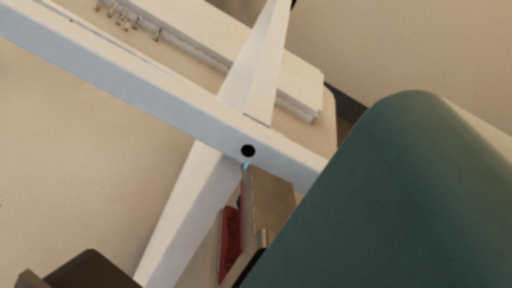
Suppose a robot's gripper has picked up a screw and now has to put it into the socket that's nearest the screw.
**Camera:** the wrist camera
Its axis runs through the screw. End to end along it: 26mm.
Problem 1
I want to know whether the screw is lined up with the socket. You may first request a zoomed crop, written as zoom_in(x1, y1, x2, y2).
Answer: zoom_in(200, 110, 300, 210)
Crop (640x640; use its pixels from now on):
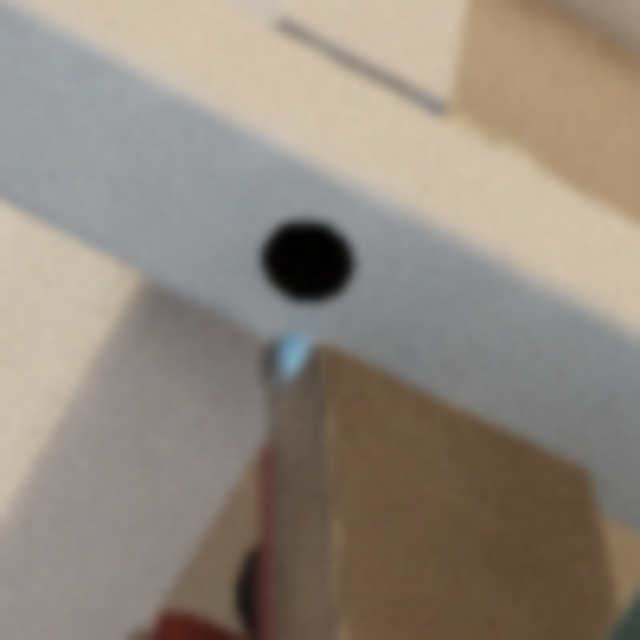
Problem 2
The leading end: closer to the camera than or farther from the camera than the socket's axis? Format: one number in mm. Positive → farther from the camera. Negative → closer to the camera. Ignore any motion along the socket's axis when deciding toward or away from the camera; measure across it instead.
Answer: -3
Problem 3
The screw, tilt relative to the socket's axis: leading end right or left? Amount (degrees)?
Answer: Can't tell exactly from this view: somewhere between 44 deg left and 1 deg left. I'd look again from closer, or from another side.
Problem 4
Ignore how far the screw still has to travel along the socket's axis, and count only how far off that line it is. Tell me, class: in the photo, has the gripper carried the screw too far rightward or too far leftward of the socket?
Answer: It has carried it too far rightward.
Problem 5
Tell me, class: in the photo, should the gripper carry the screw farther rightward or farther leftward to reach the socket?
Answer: It should carry it farther leftward.
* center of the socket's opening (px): [308, 261]
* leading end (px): [299, 358]
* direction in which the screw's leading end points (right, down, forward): [-0.08, -0.48, 0.88]
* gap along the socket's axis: 17 mm
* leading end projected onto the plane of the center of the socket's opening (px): [329, 228]
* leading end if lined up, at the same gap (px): [276, 394]
